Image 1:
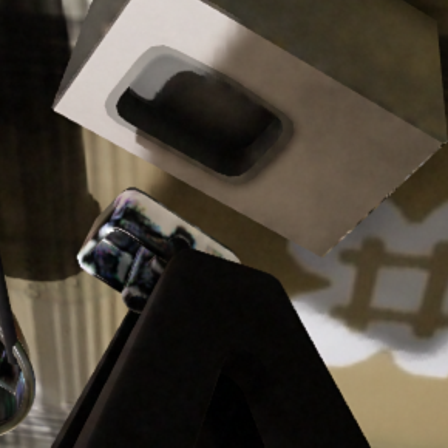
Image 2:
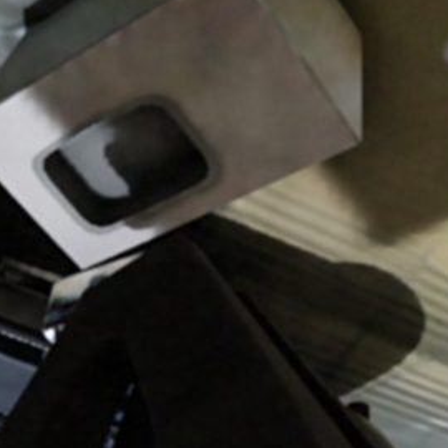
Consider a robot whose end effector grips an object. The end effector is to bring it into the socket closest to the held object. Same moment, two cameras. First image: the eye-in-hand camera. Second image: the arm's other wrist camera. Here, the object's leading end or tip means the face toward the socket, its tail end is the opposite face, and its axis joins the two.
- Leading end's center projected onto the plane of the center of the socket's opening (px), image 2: (161, 196)
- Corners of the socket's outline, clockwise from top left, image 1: (160, 44), (294, 121), (237, 183), (108, 112)

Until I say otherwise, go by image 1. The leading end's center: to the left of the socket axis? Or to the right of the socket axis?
Left
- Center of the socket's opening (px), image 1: (200, 116)
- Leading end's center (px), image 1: (168, 241)

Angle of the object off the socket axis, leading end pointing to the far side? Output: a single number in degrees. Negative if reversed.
0
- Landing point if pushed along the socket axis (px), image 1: (186, 151)
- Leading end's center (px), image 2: (131, 290)

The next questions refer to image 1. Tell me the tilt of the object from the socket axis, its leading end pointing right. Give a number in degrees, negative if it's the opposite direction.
7

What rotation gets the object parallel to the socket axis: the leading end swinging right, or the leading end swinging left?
Left
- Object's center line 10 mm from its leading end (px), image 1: (147, 296)
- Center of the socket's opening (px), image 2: (122, 167)
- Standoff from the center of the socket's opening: 19 mm
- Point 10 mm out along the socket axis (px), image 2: (103, 214)
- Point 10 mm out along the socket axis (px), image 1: (191, 162)

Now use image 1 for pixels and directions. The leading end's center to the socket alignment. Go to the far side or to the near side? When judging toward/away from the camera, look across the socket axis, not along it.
Near side

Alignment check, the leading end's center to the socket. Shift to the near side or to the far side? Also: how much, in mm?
Near side, 7 mm
